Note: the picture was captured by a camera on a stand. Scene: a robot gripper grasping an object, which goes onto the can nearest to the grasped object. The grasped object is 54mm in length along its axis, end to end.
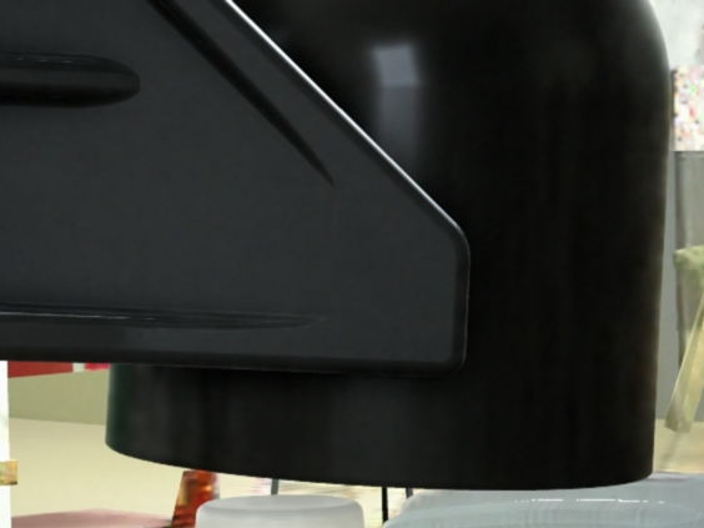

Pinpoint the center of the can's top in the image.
(278, 501)
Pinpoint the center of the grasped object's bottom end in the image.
(377, 456)
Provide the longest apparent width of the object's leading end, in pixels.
546 px
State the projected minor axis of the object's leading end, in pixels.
56 px
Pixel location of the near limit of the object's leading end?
(383, 487)
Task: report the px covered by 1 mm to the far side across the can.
1.0
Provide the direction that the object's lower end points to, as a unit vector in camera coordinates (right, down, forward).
[-0.05, 1.00, 0.07]
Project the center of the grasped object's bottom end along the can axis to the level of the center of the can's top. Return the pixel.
(378, 502)
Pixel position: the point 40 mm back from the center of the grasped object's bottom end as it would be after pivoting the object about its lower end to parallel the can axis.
(370, 36)
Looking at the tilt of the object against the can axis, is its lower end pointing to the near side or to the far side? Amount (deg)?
far side, 1°
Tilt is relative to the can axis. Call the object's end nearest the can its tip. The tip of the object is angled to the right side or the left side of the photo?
It is angled to the left side.
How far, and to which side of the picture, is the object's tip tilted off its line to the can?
4° to the left
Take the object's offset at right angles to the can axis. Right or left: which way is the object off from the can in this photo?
It's off to the right.
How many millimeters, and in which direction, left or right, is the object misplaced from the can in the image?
9.6 mm, right
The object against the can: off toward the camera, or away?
toward the camera
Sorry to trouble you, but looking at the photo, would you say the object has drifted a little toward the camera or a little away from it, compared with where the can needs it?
toward
